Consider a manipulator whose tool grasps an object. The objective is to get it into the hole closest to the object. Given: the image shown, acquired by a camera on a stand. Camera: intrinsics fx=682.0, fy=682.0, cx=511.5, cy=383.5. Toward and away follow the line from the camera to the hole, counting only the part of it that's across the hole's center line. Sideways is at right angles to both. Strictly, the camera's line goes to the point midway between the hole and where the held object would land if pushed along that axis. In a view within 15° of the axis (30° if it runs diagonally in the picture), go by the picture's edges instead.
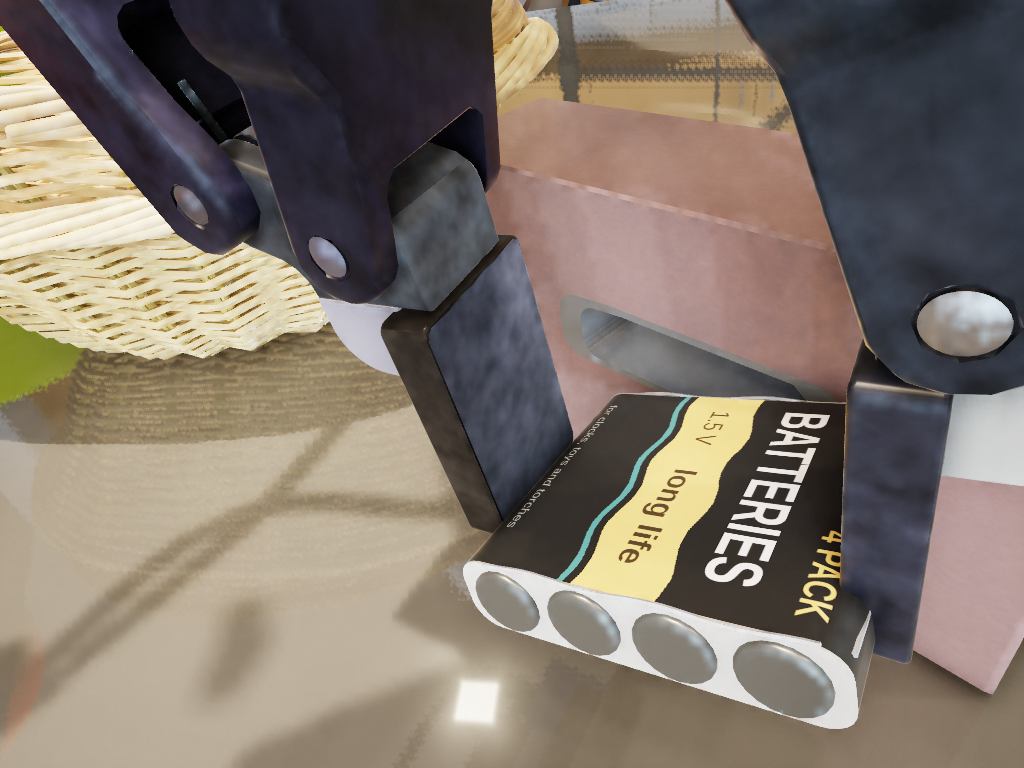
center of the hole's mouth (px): (679, 368)
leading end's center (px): (745, 425)
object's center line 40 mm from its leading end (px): (634, 617)
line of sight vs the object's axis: 37 degrees
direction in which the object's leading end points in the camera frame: [0.54, -0.49, 0.69]
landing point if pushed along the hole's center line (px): (771, 400)
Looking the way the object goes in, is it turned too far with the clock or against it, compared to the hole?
Against it
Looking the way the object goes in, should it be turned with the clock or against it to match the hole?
With it
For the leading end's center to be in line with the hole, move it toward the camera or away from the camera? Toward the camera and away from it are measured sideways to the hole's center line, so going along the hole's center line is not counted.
away
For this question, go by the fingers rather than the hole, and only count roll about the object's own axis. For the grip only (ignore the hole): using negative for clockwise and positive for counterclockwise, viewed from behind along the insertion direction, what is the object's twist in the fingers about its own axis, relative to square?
7°
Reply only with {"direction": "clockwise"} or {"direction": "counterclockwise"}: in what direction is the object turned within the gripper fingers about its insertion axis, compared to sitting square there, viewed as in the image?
{"direction": "counterclockwise"}
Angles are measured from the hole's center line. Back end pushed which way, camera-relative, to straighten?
Away from the camera.
